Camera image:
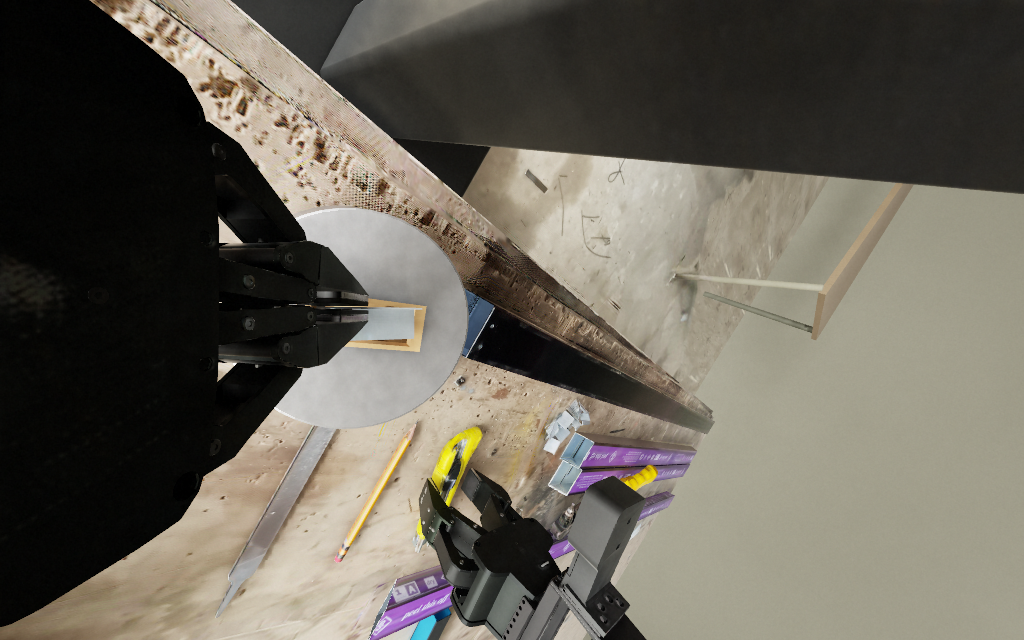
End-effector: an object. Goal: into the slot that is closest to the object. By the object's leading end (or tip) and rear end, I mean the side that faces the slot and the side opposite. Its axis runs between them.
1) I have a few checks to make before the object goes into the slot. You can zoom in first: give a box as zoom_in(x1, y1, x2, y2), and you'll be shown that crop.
zoom_in(260, 200, 490, 430)
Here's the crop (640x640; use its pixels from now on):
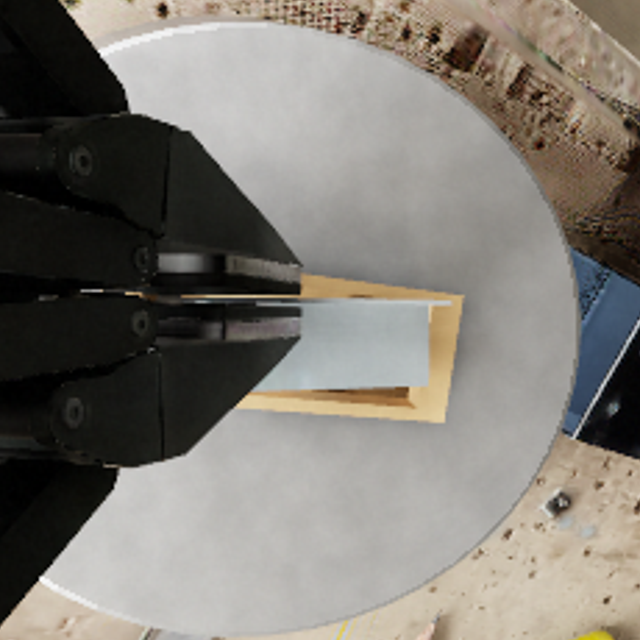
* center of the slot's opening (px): [290, 342]
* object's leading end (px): [301, 344]
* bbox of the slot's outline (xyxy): [129, 266, 432, 408]
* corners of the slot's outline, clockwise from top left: [145, 266], [432, 304], [416, 408], [129, 386]
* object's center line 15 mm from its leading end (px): [313, 347]
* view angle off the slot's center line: 9.6°
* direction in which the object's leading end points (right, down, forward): [-0.50, -0.03, 0.86]
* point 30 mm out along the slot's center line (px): [304, 369]
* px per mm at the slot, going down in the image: 5.0
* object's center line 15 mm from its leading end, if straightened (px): [309, 357]
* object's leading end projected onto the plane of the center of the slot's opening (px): [296, 336]
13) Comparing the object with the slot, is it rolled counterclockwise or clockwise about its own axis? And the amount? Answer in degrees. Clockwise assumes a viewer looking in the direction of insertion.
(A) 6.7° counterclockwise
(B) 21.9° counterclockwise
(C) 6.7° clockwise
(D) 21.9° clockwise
A
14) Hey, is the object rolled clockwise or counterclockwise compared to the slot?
counterclockwise
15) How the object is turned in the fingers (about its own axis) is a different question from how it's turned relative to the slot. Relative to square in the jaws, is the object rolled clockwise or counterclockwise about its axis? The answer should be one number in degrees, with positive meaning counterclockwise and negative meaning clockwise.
1.1
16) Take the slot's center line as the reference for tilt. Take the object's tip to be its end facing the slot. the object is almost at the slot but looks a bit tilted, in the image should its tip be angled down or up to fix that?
its tip should be angled up.
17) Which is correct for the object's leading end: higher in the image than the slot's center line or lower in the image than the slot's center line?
higher
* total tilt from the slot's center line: 7.1°
